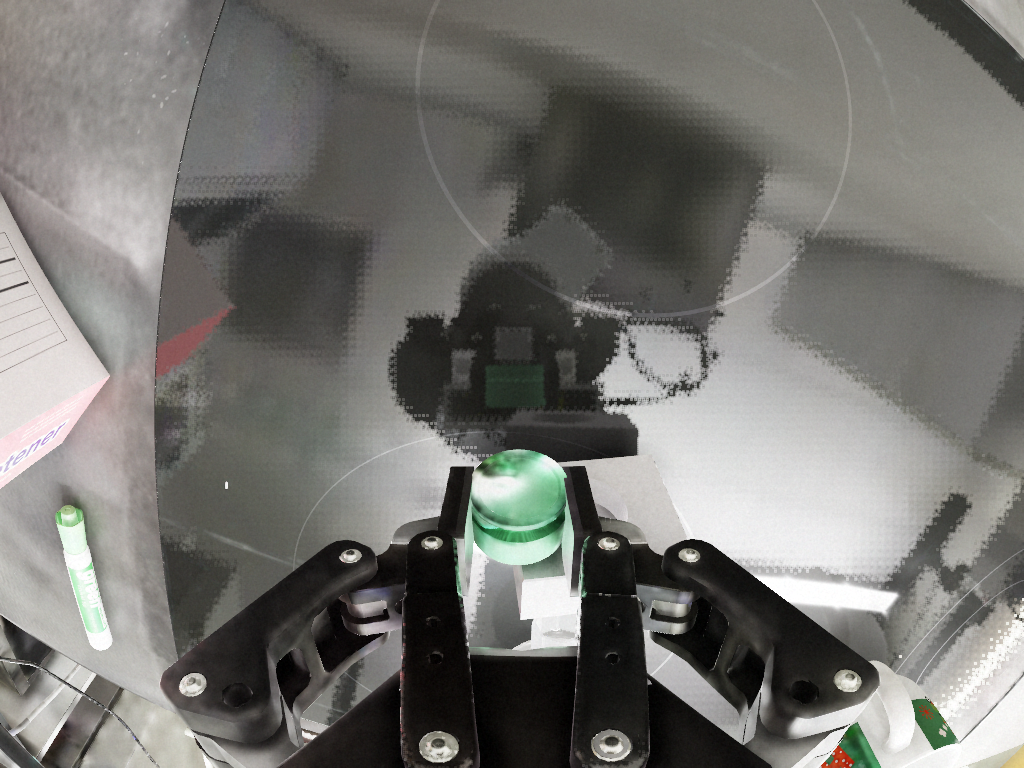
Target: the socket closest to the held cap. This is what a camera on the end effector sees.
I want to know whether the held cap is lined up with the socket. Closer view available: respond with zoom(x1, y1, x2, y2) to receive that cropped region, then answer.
zoom(370, 340, 710, 680)
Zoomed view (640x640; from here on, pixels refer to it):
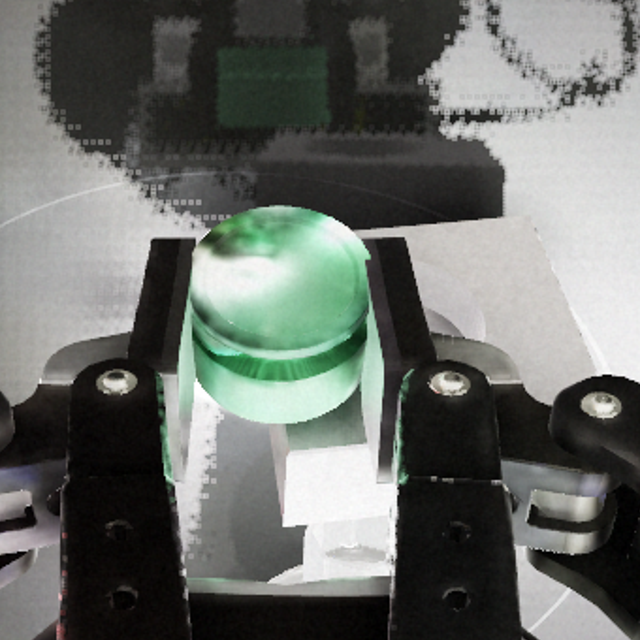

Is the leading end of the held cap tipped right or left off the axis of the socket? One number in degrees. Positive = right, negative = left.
1

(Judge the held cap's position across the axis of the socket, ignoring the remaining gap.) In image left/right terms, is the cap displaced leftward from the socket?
Yes

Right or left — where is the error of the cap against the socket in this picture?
Left

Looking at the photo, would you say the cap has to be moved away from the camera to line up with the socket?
Yes

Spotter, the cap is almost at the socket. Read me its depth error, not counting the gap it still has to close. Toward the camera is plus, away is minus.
+12.5 mm

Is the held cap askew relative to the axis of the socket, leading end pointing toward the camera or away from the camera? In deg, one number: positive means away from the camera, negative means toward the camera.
3

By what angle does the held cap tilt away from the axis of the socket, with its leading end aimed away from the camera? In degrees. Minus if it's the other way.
3
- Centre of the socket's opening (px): [398, 321]
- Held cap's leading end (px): [278, 348]
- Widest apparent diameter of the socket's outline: 174 px
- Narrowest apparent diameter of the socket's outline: 131 px
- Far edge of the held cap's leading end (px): [289, 279]
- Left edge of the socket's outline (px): [311, 312]
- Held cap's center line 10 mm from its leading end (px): [278, 312]
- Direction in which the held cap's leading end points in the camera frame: [0.01, 0.77, 0.63]
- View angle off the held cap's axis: 36°
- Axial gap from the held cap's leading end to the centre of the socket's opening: 4.5 mm
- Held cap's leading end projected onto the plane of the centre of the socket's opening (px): [278, 364]
